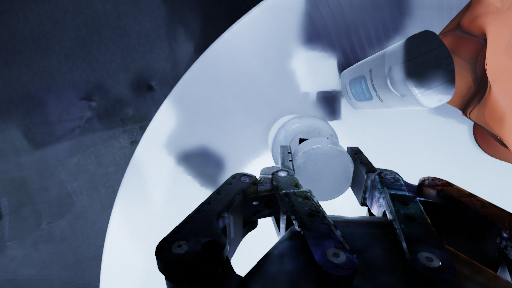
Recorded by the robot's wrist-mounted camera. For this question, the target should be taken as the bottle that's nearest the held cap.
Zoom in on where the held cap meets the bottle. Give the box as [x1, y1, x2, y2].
[250, 110, 350, 210]
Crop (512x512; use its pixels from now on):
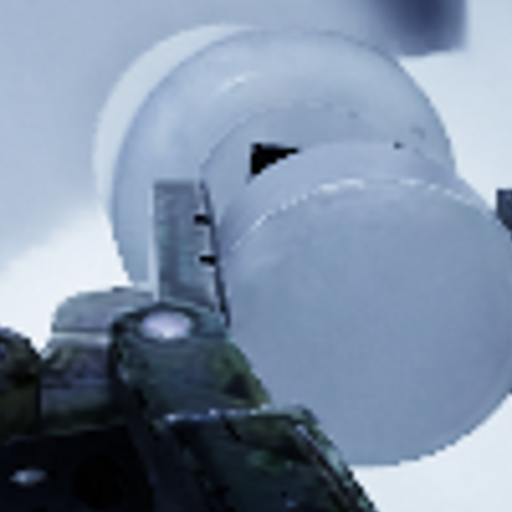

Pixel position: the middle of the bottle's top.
[316, 223]

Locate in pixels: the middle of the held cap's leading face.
[345, 271]

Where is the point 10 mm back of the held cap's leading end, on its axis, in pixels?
[358, 306]

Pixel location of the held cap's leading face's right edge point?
[487, 274]

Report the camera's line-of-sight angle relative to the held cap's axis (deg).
28

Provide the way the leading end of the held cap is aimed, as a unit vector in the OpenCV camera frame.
[0.06, -0.37, 0.93]

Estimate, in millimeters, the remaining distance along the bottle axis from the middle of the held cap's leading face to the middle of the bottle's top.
Hard to tell at this size: about 0 to 20 mm. A closer look would help.

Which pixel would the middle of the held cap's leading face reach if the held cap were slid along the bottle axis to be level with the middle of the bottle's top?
[321, 251]

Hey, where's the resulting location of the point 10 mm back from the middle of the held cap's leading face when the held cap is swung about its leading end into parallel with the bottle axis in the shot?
[365, 286]

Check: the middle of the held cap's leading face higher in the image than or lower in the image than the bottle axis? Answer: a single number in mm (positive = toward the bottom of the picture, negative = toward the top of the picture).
4.0

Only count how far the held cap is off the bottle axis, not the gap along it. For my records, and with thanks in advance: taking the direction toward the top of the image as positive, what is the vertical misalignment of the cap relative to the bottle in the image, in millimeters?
-4.0 mm

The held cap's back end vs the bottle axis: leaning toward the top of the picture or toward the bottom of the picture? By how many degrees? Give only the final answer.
15° down

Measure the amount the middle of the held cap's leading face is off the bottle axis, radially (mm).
4.1
